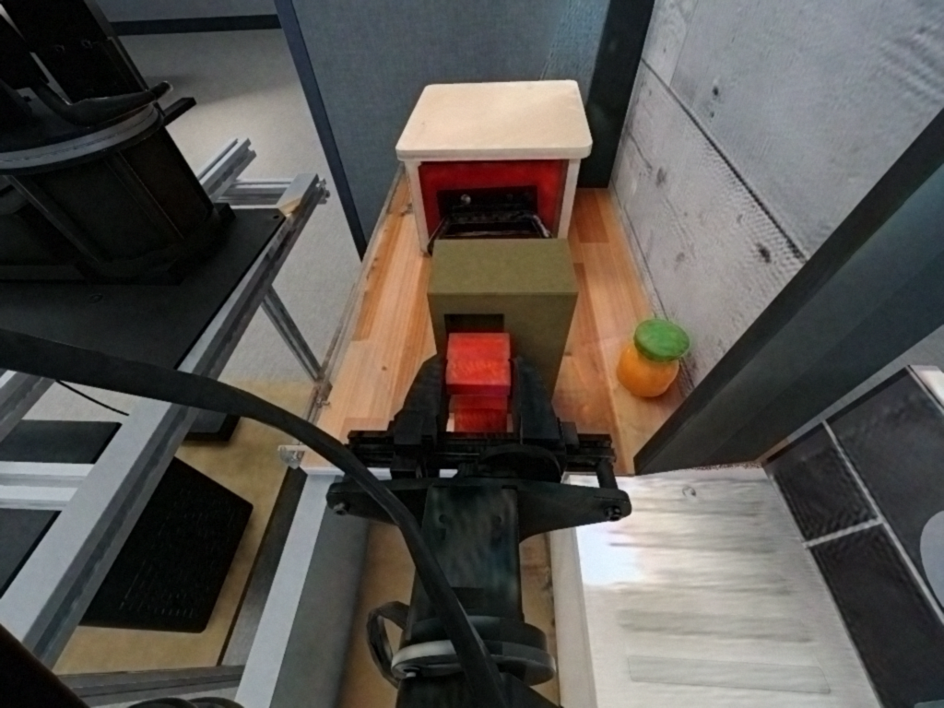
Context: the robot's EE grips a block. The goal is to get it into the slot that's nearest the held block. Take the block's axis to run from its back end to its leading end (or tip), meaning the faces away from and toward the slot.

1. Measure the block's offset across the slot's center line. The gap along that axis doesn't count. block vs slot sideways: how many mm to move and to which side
2.8 mm, left
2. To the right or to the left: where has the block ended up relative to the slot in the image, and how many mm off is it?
To the right, 2.8 mm
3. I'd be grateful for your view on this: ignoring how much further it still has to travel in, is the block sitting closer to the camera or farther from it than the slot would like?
farther
